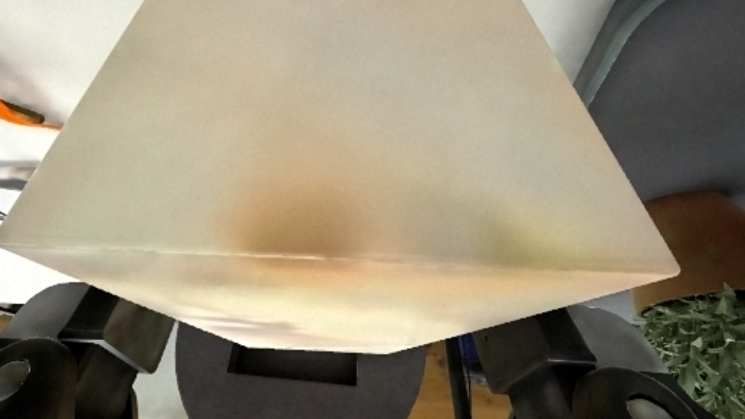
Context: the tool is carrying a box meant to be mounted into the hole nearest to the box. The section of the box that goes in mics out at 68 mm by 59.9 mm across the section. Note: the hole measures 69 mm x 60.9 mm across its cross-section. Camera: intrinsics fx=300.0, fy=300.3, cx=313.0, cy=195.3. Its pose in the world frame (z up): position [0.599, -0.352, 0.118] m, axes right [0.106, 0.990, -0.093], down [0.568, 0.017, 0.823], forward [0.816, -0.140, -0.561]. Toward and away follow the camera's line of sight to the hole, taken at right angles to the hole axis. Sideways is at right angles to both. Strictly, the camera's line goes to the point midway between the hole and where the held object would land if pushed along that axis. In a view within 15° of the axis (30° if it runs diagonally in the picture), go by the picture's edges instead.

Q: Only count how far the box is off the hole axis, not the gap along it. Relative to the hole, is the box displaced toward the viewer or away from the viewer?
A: Away from the viewer
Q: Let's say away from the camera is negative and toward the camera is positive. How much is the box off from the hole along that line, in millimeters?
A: -2.9 mm
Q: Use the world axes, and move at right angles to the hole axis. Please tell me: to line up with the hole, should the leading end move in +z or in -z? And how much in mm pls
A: +z, 11.4 mm
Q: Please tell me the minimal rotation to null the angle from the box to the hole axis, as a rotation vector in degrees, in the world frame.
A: [0, -3, 6]
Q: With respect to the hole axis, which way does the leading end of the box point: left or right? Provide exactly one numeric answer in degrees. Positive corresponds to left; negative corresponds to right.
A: 4
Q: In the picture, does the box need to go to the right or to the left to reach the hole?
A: It needs to go to the left.
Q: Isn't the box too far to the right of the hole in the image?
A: Yes
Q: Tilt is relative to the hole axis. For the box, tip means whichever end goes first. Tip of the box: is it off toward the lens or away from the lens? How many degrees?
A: Away from the lens, 6°
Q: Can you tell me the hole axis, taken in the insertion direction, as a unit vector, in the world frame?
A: [1.00, 0.00, 0.00]
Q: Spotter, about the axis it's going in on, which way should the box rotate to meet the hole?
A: Clockwise
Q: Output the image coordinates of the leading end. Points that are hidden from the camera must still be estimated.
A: [319, 287]
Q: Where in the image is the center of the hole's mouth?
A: [297, 317]
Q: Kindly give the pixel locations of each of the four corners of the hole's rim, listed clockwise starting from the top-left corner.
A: [250, 264], [358, 269], [356, 386], [226, 372]
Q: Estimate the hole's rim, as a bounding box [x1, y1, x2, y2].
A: [226, 264, 358, 386]
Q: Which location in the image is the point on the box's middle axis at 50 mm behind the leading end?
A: [321, 255]
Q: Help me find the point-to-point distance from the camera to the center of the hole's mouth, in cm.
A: 18.6 cm
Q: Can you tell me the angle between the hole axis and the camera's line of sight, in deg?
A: 16°
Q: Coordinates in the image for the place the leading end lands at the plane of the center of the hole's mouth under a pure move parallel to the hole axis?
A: [322, 299]
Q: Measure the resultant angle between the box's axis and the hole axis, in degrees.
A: 7°
